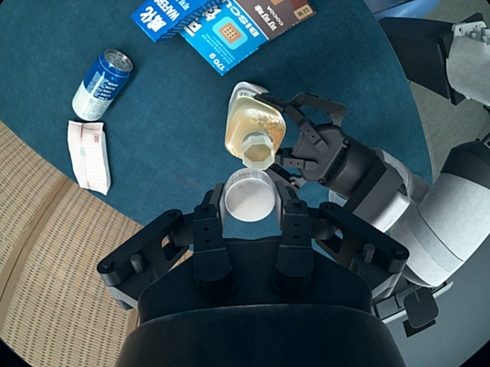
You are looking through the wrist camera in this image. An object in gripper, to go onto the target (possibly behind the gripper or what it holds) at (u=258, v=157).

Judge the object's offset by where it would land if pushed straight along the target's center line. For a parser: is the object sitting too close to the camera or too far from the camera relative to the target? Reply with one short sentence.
It is too far from the camera.
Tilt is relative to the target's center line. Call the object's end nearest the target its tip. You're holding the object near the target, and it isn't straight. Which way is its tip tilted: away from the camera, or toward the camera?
away
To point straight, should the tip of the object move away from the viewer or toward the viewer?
toward
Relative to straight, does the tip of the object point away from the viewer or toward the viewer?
away
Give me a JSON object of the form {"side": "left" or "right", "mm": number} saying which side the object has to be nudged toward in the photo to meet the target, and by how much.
{"side": "right", "mm": 9.9}
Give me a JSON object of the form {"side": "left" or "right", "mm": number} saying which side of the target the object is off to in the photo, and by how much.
{"side": "left", "mm": 9.9}
